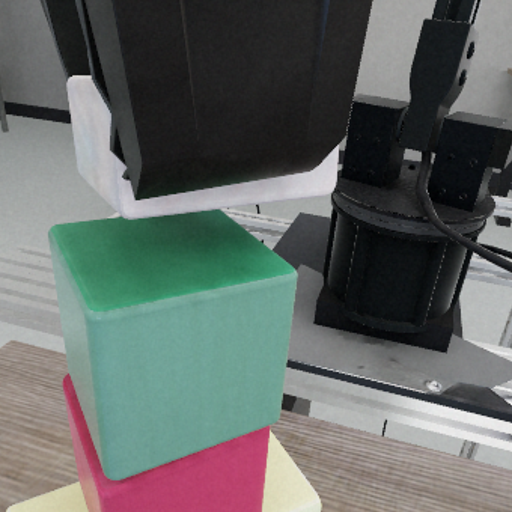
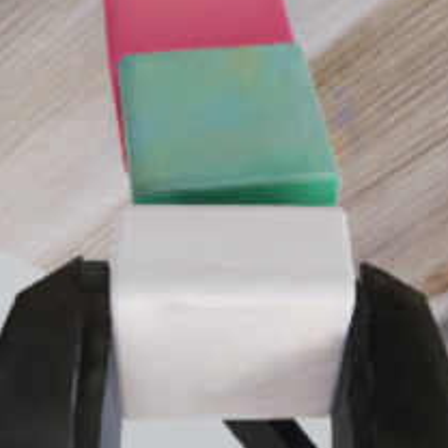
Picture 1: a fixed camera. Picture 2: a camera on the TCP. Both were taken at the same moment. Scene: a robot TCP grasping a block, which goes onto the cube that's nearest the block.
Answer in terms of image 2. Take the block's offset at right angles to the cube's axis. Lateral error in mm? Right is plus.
-1.8 mm
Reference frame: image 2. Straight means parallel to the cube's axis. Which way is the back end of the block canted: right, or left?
It's canted left.
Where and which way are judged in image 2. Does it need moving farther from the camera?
Yes.
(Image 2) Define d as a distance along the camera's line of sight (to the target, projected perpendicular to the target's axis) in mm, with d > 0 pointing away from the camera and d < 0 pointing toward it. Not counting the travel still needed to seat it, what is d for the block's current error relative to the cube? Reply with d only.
-6.4
